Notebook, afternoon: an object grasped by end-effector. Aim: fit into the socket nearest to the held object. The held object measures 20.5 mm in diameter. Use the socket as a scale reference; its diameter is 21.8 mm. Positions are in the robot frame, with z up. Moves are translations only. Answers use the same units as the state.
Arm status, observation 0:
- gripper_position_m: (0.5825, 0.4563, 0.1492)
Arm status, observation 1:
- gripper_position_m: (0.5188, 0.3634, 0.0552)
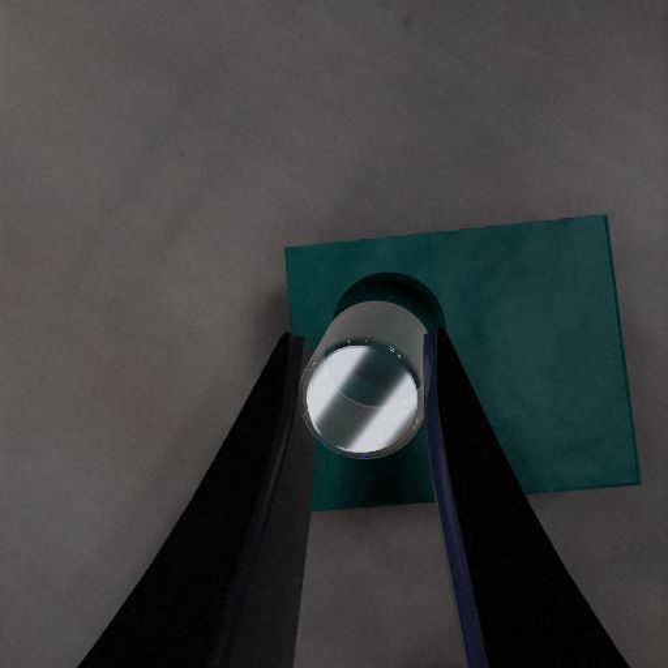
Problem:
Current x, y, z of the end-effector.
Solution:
(0.5188, 0.3634, 0.0552)
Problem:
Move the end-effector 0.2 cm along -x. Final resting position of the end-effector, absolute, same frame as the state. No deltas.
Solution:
(0.5168, 0.3634, 0.0552)
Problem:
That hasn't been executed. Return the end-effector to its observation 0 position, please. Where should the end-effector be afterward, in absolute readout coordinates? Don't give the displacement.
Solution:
(0.5825, 0.4563, 0.1492)
